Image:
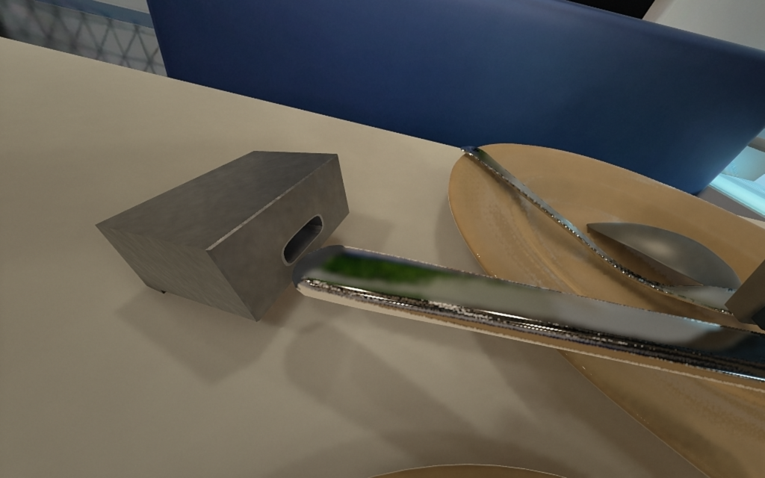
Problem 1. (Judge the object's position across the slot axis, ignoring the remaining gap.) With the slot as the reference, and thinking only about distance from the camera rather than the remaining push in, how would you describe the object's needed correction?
Further from the camera

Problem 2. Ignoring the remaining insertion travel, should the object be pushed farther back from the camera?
Yes.

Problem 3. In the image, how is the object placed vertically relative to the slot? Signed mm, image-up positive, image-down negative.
-7.6 mm

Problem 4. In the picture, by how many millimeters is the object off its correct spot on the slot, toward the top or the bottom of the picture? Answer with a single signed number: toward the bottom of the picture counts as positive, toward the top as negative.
+7.6 mm

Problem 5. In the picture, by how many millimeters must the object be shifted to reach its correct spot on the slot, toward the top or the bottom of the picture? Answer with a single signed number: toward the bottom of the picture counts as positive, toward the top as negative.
-7.6 mm
